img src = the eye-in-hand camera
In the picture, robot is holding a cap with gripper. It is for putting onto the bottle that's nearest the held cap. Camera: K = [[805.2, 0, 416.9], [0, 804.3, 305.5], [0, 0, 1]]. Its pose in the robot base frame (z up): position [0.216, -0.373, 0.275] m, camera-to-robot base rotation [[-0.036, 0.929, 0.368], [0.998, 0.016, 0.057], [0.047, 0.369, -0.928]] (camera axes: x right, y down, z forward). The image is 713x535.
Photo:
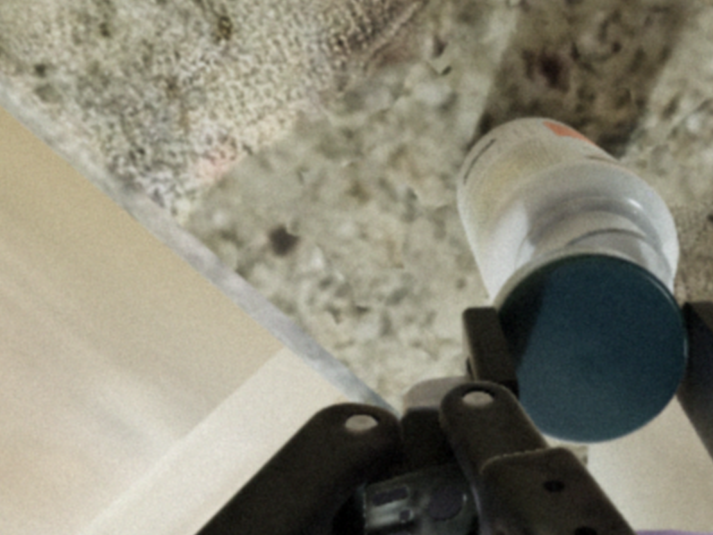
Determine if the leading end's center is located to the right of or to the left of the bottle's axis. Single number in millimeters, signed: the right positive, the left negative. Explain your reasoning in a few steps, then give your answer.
Leading end at [578, 336], bottle at [605, 293]
Gap along the axis ≈ 14.5 mm
Pushed straight on, it lands at [563, 311]
Its miss has a component of 40.5 px to the left
Scale that way ≈ 4.27 px/mm
Offset = 40.5 / 4.27 = 9.5 mm
So: -9.5

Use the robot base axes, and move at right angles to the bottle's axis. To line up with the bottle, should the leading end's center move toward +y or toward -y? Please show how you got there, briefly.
Move to the right ≈ 9.5 mm, along [-0.04, 1.00, 0.00]
Move toward the bottom of the picture ≈ -4.2 mm, along [1.00, 0.04, 0.00]
y: 9.5 × 1.0 + -4.2 × 0.04 = 9.3 mm
So: +y

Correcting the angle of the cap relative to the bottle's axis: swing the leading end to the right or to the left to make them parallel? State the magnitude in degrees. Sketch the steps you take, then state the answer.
Leading end at [578, 336]
10 mm back along its center line: [586, 349]
If it were straight, that would be at [589, 356]
The difference has a component of 3.8 px to the left
At about 4.85 px/mm, that's 3.8 / 4.85 = 0.8 mm
Its tail end leans asin(0.8 / 10) = 5° that way, so its leading end points to the right
So: 5° left

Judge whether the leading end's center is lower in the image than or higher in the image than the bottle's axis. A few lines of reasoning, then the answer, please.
Leading end at [578, 336], bottle at [605, 293]
Gap along the axis ≈ 14.5 mm
Pushed straight on, it lands at [563, 311]
Its miss has a component of 16.7 px toward the bottom of the picture
Scale that way ≈ 4.02 px/mm
Offset = 16.7 / 4.02 = 4.2 mm
So: Lower

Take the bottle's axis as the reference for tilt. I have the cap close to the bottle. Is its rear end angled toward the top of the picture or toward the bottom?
Top

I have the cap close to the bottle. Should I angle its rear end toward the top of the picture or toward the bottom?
Bottom

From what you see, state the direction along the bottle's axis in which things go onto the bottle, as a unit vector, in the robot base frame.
[0.00, 0.00, -1.00]

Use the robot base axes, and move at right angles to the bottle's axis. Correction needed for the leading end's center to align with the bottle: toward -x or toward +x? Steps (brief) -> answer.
Move to the right ≈ 9.5 mm, along [-0.04, 1.00, 0.00]
Move toward the bottom of the picture ≈ -4.2 mm, along [1.00, 0.04, 0.00]
x: 9.5 × -0.04 + -4.2 × 1.0 = -4.6 mm
So: -x

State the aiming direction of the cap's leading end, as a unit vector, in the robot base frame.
[0.15, 0.08, -0.99]

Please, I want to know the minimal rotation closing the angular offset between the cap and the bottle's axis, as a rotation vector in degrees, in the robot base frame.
[-5, 9, 0]
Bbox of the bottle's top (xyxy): [537, 227, 673, 355]
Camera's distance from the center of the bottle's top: 19.1 cm
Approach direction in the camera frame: [-0.05, -0.37, 0.93]
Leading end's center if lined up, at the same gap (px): [623, 317]
